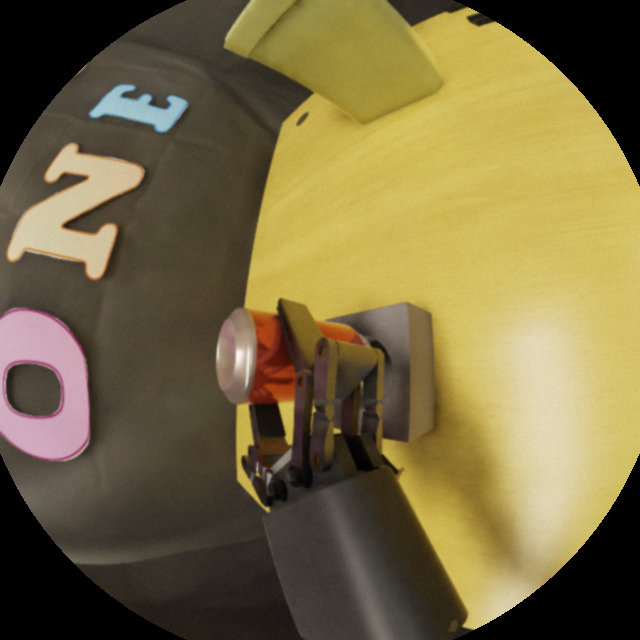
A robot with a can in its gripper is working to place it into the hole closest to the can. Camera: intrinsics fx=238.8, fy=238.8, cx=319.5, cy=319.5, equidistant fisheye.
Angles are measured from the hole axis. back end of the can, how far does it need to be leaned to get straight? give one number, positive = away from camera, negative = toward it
-4°
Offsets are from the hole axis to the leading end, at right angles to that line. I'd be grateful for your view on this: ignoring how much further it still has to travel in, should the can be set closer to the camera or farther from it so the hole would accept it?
closer
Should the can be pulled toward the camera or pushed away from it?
pulled
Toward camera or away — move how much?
7.7 mm toward the camera.
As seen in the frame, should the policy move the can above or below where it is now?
Below
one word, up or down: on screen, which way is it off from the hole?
up
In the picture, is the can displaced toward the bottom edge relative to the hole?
No
